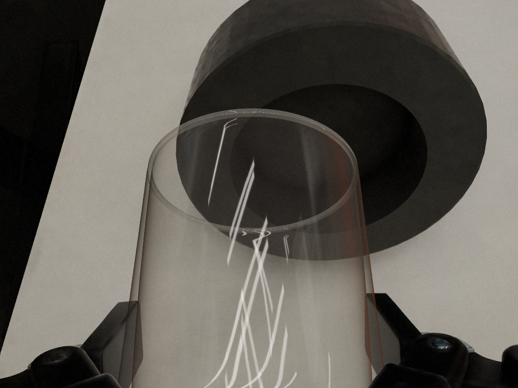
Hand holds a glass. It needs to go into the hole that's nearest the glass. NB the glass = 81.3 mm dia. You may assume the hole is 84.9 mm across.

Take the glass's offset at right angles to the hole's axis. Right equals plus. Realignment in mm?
30.4 mm

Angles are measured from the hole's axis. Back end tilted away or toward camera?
away

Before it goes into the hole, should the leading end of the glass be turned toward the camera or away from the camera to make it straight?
away

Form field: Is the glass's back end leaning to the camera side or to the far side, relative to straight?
The back end leans 13° to the far side.

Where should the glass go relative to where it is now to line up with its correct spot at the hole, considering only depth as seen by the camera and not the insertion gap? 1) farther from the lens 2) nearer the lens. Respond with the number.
1
